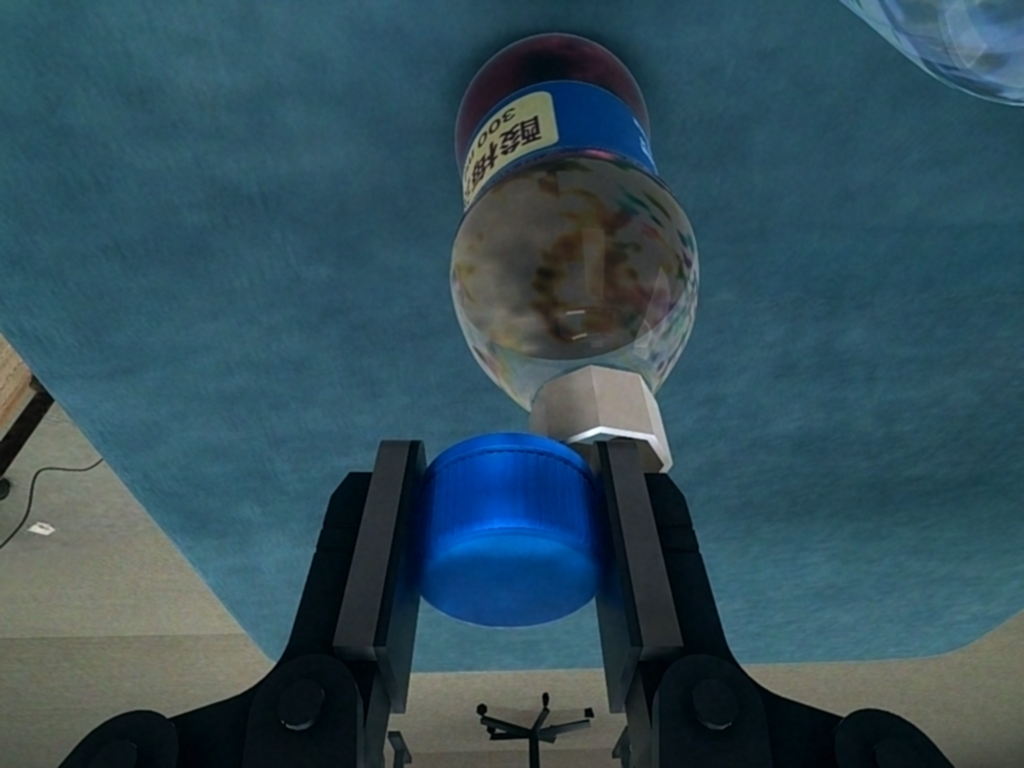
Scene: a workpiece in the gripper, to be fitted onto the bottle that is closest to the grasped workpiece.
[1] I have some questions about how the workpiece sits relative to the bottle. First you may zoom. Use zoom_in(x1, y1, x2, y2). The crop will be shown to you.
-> zoom_in(340, 210, 810, 680)
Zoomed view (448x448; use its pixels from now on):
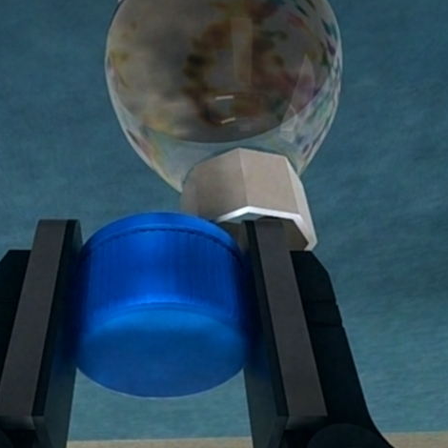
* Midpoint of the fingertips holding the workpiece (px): (160, 277)
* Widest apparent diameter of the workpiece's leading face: 167 px
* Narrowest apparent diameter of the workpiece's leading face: 105 px
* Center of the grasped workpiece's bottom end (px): (160, 269)
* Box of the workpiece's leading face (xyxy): [76, 211, 243, 317]
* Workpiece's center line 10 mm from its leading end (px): (160, 315)
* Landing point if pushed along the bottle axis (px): (159, 250)
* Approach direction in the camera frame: [-0.02, -0.72, 0.69]
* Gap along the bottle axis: 0.42 cm

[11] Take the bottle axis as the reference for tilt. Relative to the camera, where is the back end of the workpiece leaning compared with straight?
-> Toward the camera

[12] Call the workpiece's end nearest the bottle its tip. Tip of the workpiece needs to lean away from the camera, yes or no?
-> No
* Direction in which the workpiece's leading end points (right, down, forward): [-0.02, -0.66, 0.75]

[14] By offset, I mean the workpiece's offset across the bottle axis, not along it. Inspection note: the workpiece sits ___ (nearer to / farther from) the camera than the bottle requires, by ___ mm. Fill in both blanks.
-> Nearer to, 1.8 mm

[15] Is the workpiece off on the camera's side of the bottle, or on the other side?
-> the camera's side
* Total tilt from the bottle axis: 5°
